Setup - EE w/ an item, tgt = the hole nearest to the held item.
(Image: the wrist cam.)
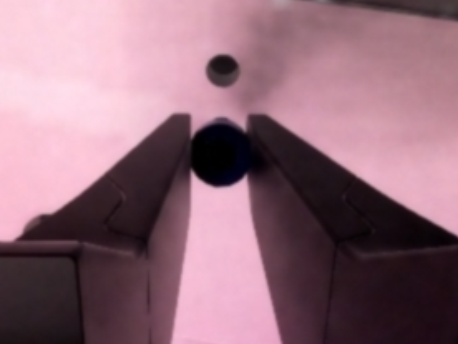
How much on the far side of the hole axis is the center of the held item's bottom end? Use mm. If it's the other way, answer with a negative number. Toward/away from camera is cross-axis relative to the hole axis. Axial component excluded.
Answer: 14
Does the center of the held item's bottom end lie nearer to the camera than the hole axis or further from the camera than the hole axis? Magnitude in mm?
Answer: 14 mm further
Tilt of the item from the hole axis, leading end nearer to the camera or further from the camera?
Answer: further
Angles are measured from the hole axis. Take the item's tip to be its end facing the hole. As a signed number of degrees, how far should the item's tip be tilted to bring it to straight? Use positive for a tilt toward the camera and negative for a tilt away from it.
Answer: +12°
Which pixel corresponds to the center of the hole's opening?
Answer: [223, 70]
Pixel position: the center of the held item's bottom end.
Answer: [221, 133]
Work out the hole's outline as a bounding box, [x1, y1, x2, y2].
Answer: [206, 54, 239, 86]
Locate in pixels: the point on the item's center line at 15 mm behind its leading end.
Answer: [221, 142]
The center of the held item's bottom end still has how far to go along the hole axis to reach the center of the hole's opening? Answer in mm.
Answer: Unclear when looking along the axis: probably 4 to 18 mm. A side view would help.
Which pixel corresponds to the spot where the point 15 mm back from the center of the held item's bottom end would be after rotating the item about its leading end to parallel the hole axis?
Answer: [220, 156]
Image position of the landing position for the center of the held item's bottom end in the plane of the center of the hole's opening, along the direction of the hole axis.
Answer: [222, 121]
